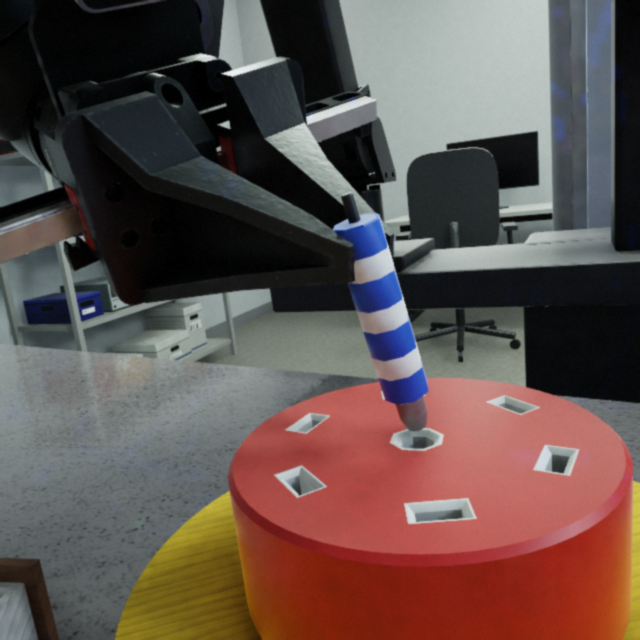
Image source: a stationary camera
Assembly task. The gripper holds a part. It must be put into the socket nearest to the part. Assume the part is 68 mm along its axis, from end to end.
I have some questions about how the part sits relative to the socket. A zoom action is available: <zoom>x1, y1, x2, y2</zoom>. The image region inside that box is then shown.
<zoom>330, 320, 490, 480</zoom>
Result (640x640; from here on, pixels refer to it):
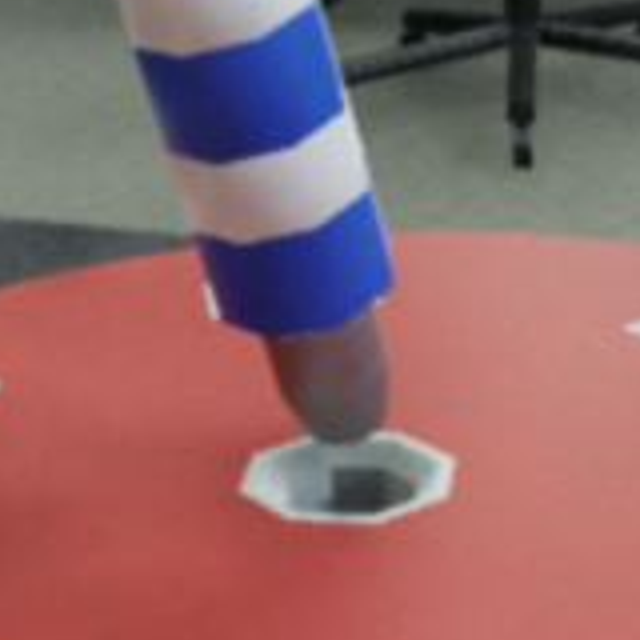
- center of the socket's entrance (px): [346, 475]
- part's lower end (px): [348, 423]
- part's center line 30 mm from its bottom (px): [234, 50]
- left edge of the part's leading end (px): [303, 433]
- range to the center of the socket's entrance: 16.0 cm
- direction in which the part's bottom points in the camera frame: [0.31, 0.89, 0.34]
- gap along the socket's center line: 1.7 mm
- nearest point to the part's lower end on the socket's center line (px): [345, 453]
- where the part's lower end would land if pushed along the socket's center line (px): [350, 445]
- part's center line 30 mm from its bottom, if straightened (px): [316, 11]
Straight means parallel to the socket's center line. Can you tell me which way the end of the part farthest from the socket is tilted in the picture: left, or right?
Left
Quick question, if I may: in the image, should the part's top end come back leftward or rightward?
It should come back 11° rightward.
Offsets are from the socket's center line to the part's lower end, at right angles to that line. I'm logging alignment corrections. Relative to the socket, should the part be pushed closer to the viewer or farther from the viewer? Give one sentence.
It should be pushed closer to the viewer.
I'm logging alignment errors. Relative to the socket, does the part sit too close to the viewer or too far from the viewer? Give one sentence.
It sits too far from the viewer.
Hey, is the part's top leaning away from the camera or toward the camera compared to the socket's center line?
toward
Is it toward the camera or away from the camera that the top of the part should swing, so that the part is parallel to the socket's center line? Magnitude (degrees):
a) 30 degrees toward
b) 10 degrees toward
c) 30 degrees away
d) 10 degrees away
d
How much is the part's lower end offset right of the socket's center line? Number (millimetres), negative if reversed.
0.4
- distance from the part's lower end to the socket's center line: 4.9 mm
